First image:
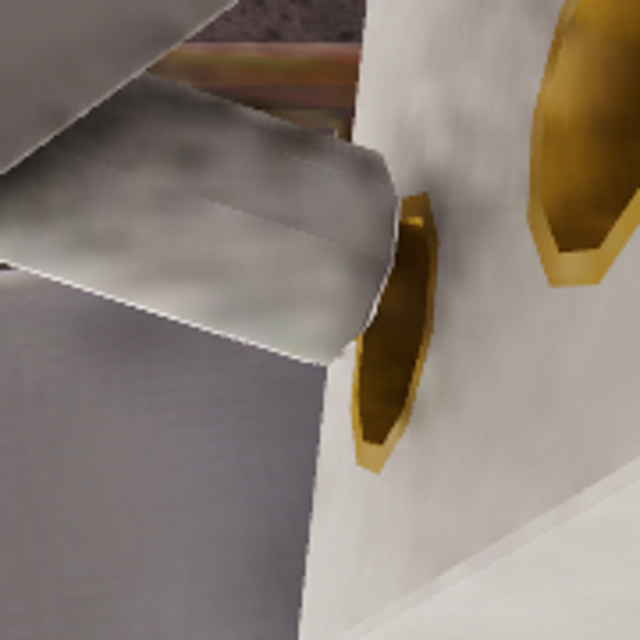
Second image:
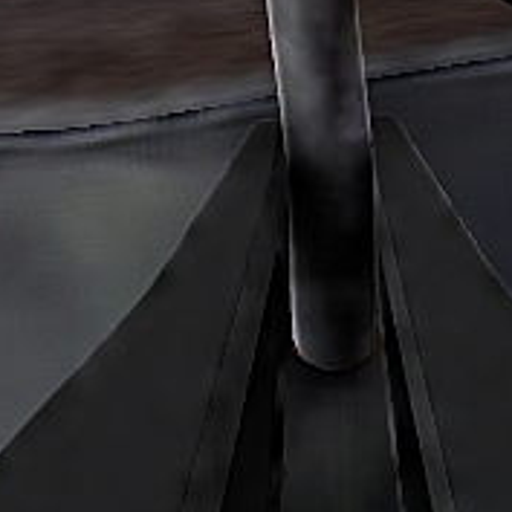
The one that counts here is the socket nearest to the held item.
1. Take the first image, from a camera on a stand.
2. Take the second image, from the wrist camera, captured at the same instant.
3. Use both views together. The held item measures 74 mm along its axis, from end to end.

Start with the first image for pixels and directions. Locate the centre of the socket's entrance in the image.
(391, 330)

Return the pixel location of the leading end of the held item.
(353, 261)

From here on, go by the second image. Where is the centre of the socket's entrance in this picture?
(330, 334)

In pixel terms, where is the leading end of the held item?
(334, 337)

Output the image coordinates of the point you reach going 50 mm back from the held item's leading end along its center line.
(320, 63)

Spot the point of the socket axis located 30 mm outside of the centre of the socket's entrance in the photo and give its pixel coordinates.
(340, 169)

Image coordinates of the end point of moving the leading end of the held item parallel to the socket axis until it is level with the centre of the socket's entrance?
(333, 353)

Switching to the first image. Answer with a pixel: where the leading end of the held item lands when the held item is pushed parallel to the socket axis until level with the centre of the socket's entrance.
(411, 273)

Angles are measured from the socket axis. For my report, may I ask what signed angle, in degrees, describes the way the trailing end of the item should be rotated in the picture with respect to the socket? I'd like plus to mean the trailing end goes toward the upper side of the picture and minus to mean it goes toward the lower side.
-5°

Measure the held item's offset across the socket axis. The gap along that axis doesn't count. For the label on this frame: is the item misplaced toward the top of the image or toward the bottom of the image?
Top

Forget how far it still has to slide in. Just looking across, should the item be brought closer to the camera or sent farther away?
farther away

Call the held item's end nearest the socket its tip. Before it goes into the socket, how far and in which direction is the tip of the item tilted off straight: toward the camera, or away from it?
9° away from the camera
